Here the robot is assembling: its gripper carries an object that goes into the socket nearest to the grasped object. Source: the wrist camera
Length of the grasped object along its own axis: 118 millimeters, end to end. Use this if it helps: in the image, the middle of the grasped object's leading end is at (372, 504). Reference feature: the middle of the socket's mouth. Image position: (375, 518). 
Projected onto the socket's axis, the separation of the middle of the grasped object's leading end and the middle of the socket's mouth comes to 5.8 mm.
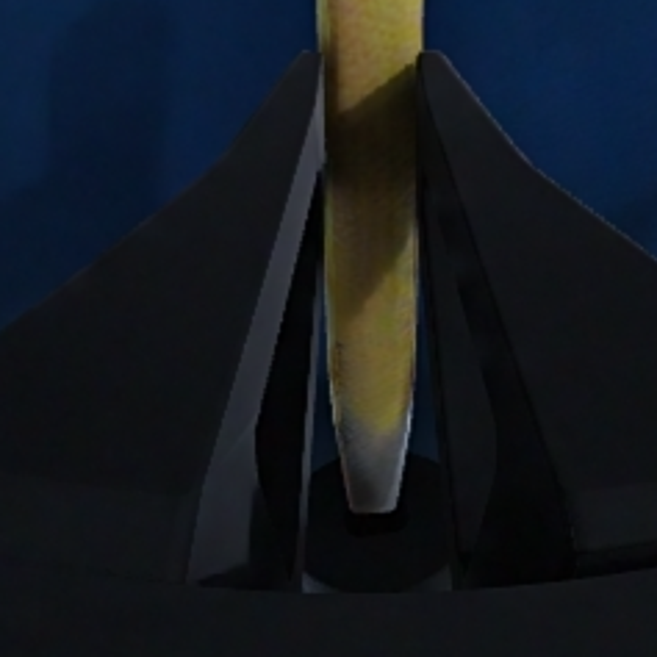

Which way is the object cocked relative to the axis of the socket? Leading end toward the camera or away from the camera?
Toward
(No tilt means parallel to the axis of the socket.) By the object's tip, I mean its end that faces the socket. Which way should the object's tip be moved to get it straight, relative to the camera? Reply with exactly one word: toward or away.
away
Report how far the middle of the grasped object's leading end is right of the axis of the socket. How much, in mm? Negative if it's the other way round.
0
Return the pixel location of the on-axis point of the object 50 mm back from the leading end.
(370, 298)
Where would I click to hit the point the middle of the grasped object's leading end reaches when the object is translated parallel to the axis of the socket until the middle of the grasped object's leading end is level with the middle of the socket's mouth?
(377, 520)
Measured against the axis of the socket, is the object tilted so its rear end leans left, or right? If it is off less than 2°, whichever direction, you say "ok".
Right
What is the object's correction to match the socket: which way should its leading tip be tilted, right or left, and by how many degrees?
Right, 8 degrees
